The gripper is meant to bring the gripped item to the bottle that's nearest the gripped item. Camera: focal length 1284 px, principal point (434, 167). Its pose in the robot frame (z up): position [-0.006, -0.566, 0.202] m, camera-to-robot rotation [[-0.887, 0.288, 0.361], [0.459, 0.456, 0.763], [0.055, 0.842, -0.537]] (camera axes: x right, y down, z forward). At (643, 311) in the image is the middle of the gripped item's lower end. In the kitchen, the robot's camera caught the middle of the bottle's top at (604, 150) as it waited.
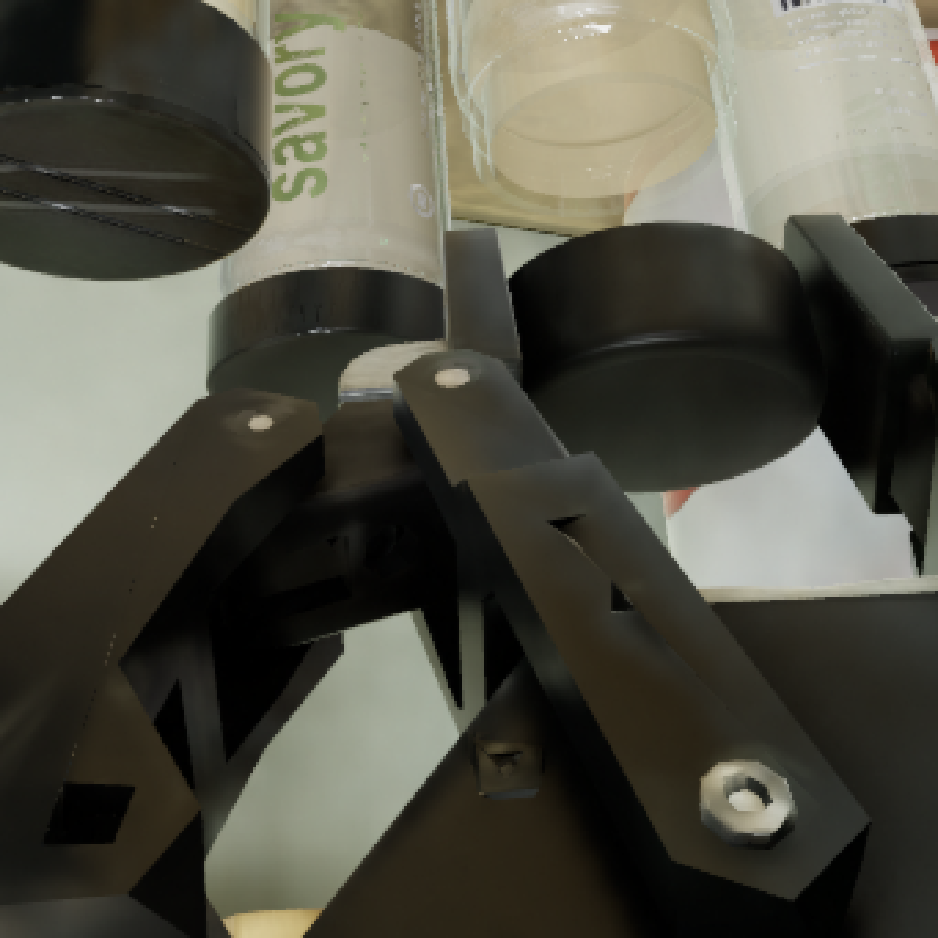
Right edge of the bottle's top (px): (738, 130)
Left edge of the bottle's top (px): (474, 170)
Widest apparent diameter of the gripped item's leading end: 315 px
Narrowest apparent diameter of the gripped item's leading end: 165 px
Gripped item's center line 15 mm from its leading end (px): (659, 414)
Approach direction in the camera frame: [-0.06, -0.84, 0.54]
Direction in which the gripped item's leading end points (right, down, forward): [-0.03, -0.78, 0.62]
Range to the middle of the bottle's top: 18.4 cm
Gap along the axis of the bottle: 26 mm
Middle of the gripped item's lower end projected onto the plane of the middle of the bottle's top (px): (617, 147)

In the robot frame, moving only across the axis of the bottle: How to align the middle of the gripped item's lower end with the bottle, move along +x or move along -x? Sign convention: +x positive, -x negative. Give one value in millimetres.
2

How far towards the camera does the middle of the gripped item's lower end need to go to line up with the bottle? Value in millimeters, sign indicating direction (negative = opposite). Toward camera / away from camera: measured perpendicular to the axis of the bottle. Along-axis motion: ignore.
0

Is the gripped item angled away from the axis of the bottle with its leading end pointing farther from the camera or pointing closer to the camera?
Farther

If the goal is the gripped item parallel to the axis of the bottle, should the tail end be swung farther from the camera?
Yes

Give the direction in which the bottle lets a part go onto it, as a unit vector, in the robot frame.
[0.00, 0.00, -1.00]

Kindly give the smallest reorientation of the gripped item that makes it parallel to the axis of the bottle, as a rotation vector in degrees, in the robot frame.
[-6, 2, 0]
